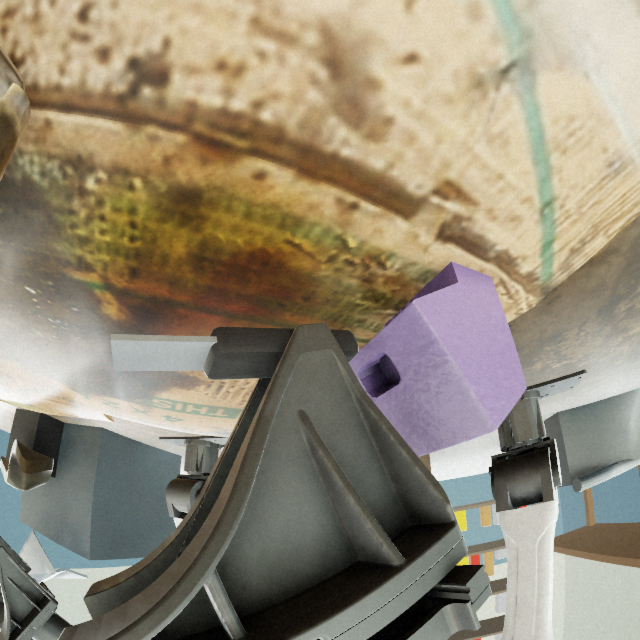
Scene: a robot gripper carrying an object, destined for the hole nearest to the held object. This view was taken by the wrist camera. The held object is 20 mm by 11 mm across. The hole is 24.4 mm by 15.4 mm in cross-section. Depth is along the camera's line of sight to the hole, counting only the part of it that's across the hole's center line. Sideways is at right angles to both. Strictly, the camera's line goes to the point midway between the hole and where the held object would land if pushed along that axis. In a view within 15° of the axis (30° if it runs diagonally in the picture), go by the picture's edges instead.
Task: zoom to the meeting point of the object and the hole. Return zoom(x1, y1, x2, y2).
zoom(170, 220, 470, 520)
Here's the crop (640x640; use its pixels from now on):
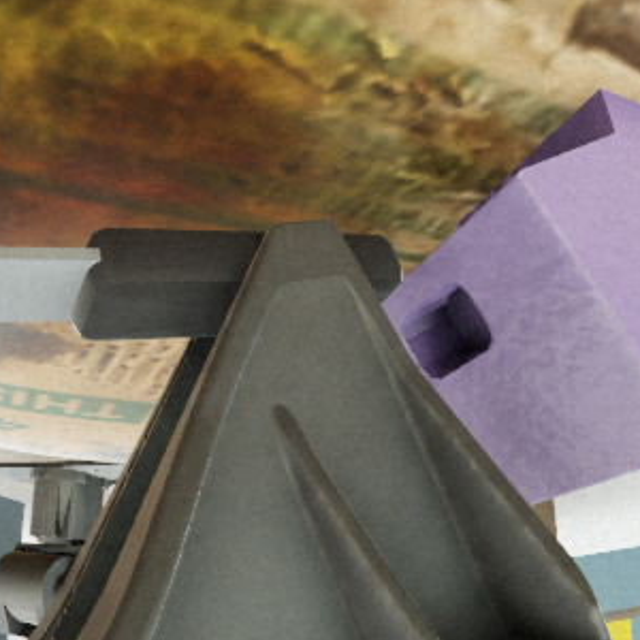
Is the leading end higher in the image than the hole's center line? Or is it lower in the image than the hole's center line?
higher
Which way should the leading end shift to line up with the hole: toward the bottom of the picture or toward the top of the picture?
down
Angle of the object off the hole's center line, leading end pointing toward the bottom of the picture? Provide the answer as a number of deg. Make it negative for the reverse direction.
+17
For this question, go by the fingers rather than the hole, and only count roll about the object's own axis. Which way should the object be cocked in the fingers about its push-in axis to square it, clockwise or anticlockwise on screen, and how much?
clockwise, 6°
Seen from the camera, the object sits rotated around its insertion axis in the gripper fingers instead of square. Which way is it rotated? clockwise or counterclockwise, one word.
counterclockwise
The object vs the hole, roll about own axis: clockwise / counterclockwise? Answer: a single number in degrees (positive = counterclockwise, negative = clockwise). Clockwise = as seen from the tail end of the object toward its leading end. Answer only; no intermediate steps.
+5
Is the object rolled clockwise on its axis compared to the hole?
no
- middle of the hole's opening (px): (443, 333)
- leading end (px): (377, 282)
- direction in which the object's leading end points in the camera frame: [0.84, 0.04, 0.55]
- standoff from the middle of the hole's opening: 12.6 mm
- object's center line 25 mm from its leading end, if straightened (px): (268, 330)
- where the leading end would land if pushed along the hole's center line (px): (423, 261)
